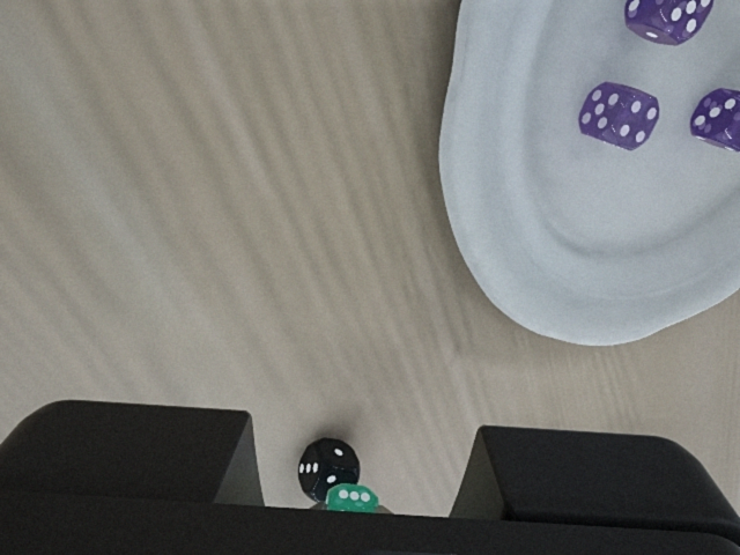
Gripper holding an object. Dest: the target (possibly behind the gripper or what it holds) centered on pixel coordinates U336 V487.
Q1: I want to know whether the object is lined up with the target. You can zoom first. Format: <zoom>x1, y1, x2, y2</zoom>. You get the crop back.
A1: <zoom>270, 425, 400, 555</zoom>
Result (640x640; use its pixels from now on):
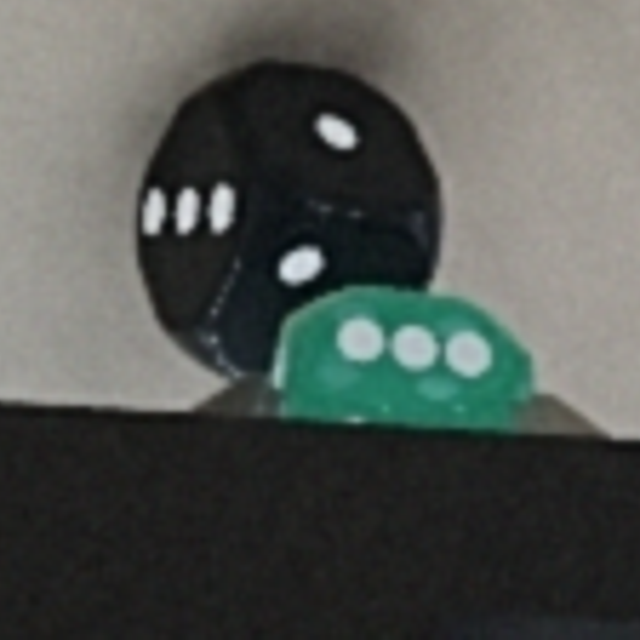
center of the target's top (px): [323, 308]
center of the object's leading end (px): [397, 350]
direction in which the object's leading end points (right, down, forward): [0.03, -0.59, 0.81]
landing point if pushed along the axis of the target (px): [372, 293]
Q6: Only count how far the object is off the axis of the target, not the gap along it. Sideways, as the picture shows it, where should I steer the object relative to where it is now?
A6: Further left
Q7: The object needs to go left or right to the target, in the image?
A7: Left
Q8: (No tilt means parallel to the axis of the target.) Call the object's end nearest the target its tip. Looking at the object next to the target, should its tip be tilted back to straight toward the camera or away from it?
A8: Its tip should be tilted back away from the camera.
